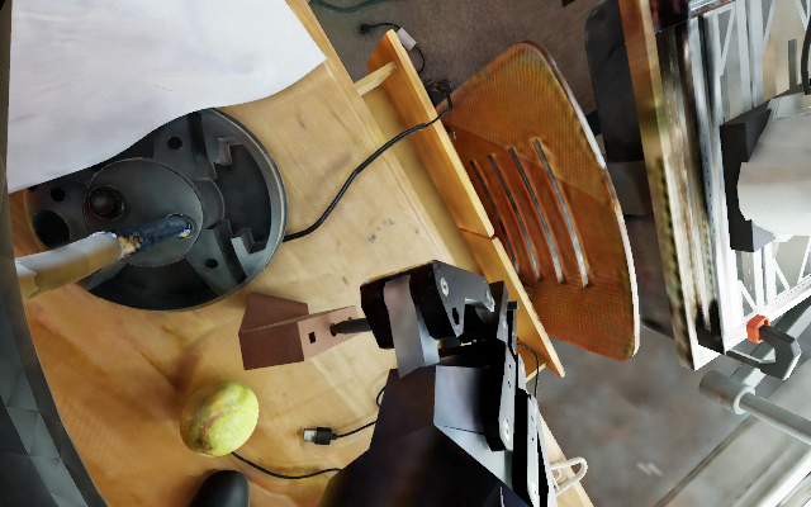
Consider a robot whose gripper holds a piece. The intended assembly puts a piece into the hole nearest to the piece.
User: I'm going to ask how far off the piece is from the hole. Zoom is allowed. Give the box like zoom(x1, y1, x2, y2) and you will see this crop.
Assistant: zoom(290, 270, 420, 400)
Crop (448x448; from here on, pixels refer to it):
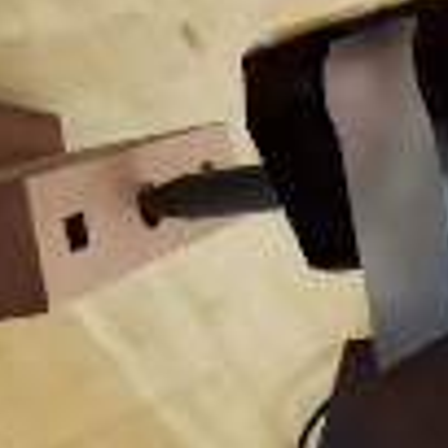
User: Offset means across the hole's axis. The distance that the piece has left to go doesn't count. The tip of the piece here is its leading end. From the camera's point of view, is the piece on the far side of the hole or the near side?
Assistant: The near side
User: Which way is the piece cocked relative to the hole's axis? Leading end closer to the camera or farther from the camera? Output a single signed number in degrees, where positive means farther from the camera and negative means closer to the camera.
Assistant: 14
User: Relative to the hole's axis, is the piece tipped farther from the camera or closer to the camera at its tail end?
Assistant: Closer
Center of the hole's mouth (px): [149, 204]
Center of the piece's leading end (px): [145, 202]
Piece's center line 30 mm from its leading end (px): [250, 189]
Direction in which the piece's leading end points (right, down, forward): [-0.83, 0.21, 0.52]
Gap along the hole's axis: 1.1 mm
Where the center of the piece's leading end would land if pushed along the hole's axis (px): [141, 203]
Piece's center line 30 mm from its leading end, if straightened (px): [269, 180]
